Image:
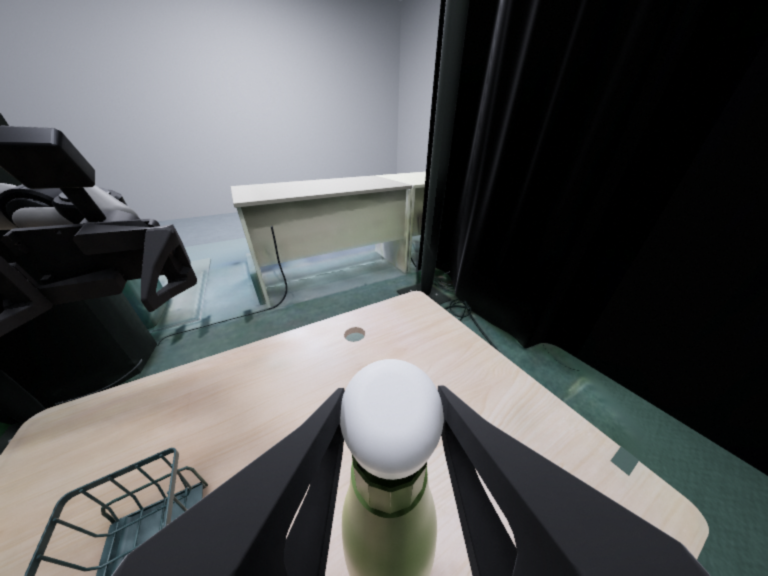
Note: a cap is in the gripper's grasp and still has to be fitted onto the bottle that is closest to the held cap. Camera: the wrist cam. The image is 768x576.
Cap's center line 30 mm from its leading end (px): (392, 400)
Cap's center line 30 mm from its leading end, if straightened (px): (392, 381)
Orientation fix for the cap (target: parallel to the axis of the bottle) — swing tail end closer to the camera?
No
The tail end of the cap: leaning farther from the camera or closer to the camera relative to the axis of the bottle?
Closer
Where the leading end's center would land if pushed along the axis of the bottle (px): (391, 432)
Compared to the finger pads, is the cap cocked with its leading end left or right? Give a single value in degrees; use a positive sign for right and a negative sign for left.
-1
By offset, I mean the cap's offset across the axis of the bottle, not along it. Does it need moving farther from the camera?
No.
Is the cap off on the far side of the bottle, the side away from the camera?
Yes
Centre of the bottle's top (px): (389, 443)
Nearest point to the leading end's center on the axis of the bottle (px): (389, 433)
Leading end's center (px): (391, 422)
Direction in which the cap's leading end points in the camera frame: [0.01, 0.68, 0.73]
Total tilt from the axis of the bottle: 15 degrees
